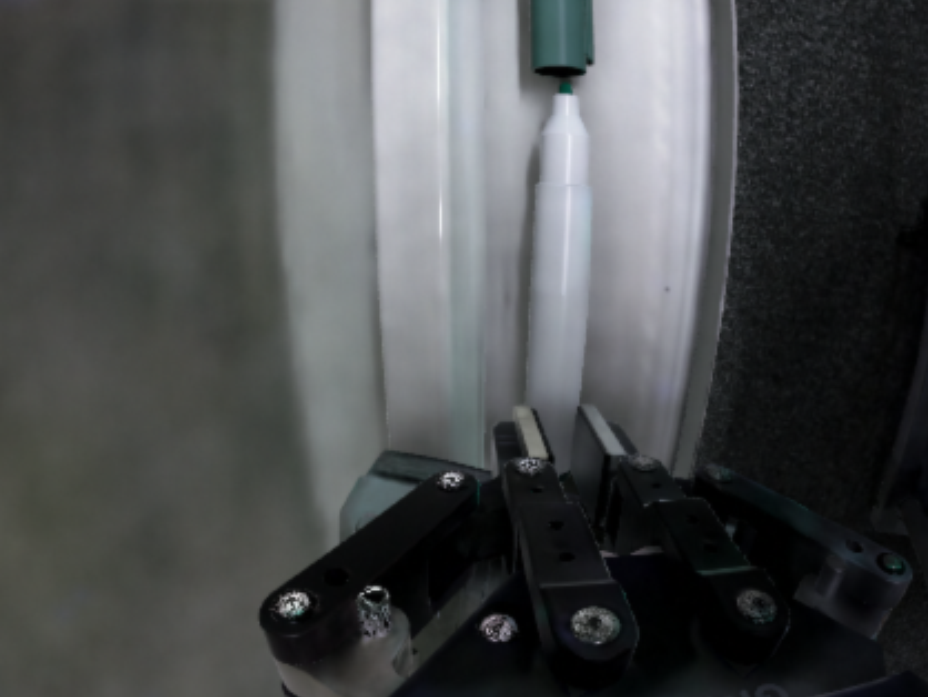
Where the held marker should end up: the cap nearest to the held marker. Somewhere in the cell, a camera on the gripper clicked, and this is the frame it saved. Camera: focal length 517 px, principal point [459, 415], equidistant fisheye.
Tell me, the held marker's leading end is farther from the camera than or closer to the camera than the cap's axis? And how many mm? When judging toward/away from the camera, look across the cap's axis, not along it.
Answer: Hard to tell from this view: somewhere between 9 mm closer and 3 mm farther. I'd look again from closer, or from another side.

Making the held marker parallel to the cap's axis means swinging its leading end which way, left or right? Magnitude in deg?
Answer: 1 deg left

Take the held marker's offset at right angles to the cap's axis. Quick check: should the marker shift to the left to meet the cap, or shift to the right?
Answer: It should shift to the left.
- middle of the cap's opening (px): [558, 71]
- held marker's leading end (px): [565, 82]
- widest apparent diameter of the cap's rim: 50 px
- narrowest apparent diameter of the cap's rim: 11 px
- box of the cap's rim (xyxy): [533, 65, 583, 76]
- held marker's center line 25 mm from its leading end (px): [564, 168]
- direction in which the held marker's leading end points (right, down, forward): [0.00, -0.91, -0.41]
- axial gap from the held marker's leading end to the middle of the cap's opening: 4 mm
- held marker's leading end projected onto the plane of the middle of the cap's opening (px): [565, 71]
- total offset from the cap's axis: 2 mm
